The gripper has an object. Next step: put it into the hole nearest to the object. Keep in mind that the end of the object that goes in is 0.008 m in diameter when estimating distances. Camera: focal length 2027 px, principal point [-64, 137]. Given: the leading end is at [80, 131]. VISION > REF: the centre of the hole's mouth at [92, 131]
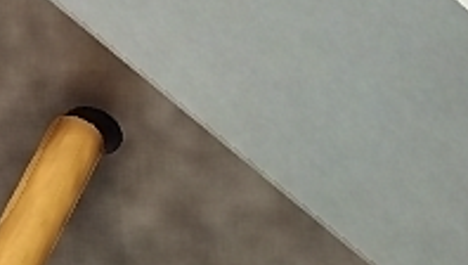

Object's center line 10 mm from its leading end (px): [53, 181]
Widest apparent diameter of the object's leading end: 58 px
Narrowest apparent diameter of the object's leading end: 37 px
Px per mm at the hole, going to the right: 7.2
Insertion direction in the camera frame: [0.34, -0.64, 0.69]
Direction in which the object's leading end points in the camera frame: [0.40, -0.68, 0.62]
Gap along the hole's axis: 1.7 mm
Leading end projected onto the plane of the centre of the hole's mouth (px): [83, 123]
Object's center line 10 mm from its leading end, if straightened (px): [58, 179]
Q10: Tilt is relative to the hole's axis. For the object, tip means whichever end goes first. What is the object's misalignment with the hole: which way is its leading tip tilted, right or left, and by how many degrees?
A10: Right, 2 degrees
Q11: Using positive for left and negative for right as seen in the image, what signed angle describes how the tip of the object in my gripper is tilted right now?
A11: -2°
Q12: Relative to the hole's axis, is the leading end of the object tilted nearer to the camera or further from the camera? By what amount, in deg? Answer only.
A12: 5 degrees nearer
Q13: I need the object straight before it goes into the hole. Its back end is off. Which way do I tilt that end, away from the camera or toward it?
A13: Toward the camera.
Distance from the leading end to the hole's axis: 1.7 mm
